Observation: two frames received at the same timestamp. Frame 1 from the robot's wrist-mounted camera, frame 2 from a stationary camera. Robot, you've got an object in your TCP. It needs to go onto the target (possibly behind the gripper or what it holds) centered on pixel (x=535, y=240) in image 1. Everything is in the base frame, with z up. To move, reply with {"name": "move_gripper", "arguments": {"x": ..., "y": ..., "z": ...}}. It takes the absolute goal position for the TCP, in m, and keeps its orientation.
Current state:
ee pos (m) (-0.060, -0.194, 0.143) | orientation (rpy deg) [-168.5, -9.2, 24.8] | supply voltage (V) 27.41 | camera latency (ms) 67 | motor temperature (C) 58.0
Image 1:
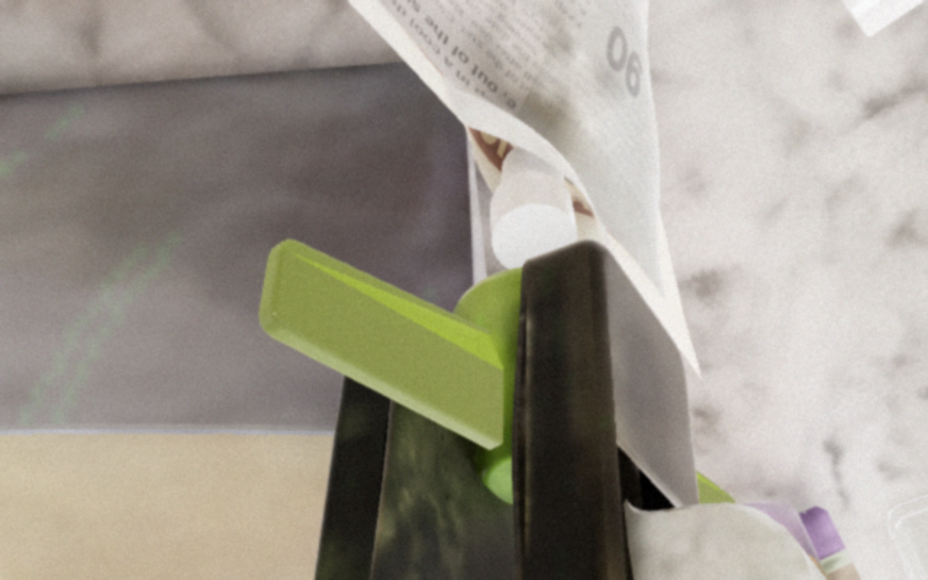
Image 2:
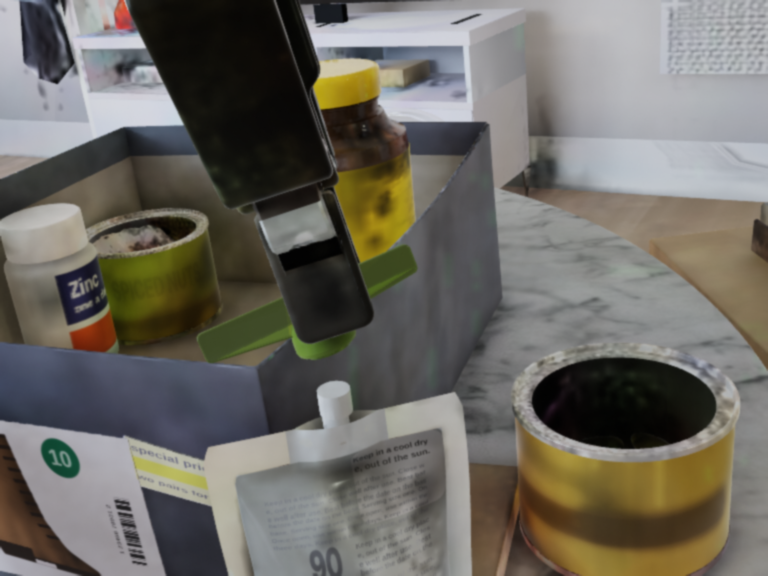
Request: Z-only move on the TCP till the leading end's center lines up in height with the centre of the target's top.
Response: {"name": "move_gripper", "arguments": {"x": -0.060, "y": -0.194, "z": 0.130}}
